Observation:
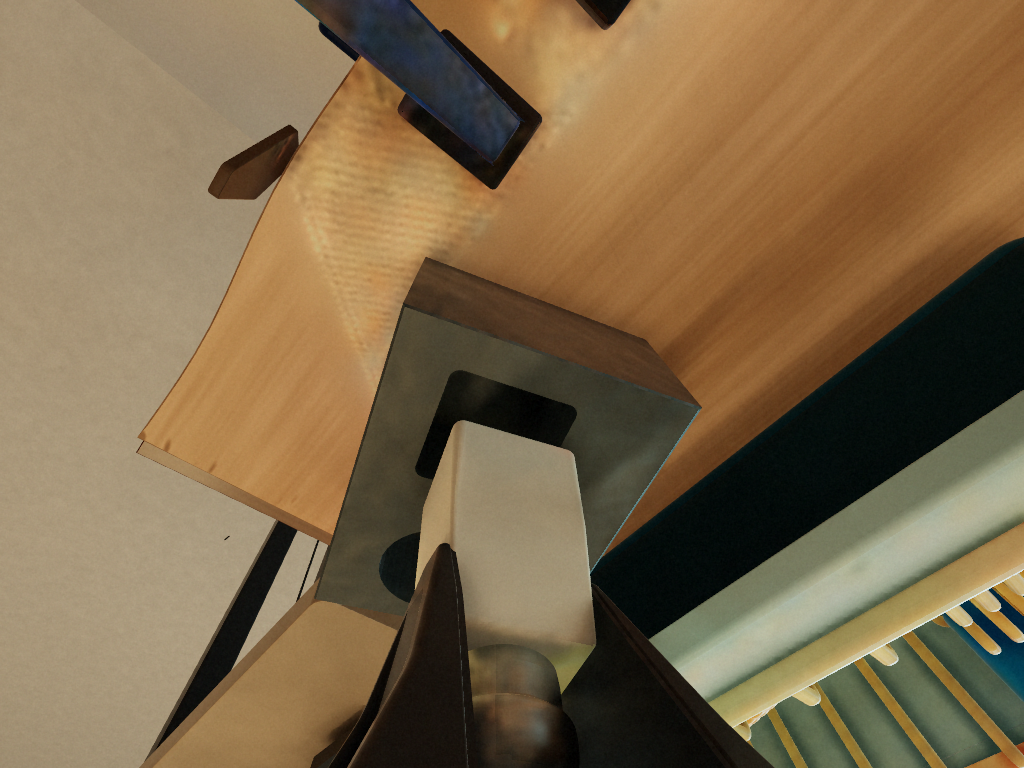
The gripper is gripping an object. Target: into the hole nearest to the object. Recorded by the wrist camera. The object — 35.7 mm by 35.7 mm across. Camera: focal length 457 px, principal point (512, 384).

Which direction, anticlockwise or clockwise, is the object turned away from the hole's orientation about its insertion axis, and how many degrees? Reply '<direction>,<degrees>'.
anticlockwise,2

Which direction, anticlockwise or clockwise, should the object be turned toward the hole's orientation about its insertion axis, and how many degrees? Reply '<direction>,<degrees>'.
clockwise,2

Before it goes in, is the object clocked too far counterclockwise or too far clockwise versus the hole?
counterclockwise

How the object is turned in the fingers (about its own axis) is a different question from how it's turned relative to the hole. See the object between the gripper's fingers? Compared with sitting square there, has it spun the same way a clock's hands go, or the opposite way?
It has spun the opposite way to a clock's hands, by 2°.

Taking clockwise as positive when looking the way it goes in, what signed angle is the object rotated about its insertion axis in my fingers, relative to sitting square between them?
-2°

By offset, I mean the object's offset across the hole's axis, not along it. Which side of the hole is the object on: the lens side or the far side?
the far side

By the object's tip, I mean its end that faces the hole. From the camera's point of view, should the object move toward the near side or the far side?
Toward the near side.
